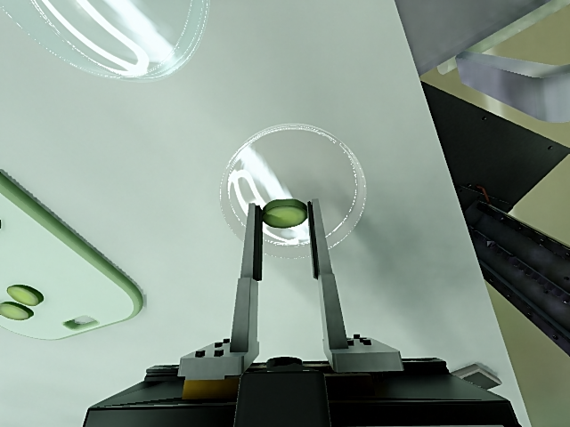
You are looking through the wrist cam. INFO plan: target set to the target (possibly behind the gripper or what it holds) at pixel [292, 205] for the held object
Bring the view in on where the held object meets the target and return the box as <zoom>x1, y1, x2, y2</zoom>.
<zoom>160, 20, 470, 330</zoom>
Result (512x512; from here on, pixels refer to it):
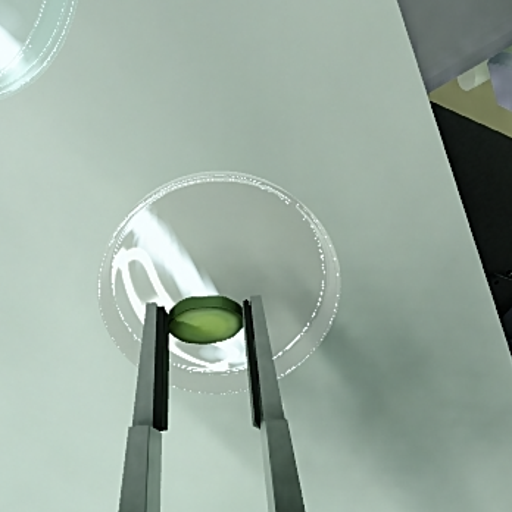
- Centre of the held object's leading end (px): x=205, y=316
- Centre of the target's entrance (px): x=218, y=306
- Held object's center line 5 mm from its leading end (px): x=206, y=326
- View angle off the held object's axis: 58°
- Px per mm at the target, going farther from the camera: 2.0
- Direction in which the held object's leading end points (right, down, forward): [-0.03, -0.85, 0.52]
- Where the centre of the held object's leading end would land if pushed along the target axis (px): x=205, y=307

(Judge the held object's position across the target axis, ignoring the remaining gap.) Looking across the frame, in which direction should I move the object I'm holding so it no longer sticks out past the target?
To the right.

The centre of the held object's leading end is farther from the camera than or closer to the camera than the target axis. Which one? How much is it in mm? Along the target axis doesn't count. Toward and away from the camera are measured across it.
0.7 mm farther

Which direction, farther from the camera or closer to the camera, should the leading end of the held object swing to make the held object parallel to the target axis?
Farther

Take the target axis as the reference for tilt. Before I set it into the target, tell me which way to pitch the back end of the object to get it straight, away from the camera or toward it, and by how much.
Toward the camera by 28°
